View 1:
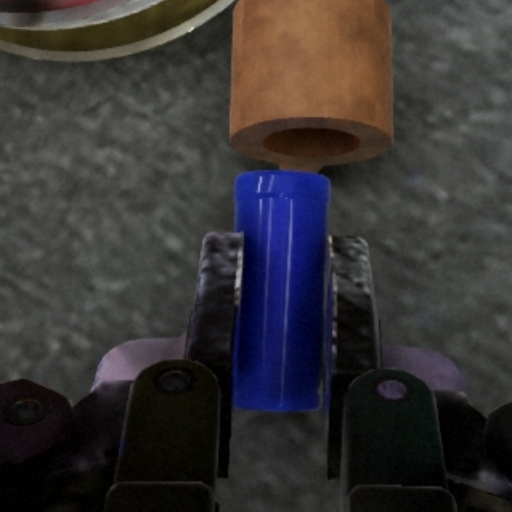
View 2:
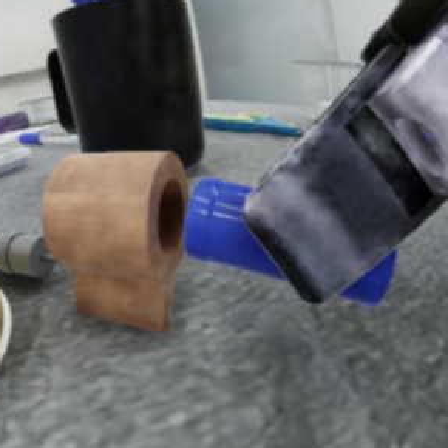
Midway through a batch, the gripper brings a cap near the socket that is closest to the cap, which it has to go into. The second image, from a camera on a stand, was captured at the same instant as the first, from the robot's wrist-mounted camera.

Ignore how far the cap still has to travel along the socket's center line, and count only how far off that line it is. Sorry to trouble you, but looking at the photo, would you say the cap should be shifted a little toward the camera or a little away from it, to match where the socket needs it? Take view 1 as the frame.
away
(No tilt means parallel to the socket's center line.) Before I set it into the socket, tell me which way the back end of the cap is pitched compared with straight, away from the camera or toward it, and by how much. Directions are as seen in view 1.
Away from the camera by 7°
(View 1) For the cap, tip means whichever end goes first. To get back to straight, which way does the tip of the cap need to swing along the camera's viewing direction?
Away from the camera
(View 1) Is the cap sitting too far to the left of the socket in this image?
Yes
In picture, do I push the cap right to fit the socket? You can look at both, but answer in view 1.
Yes
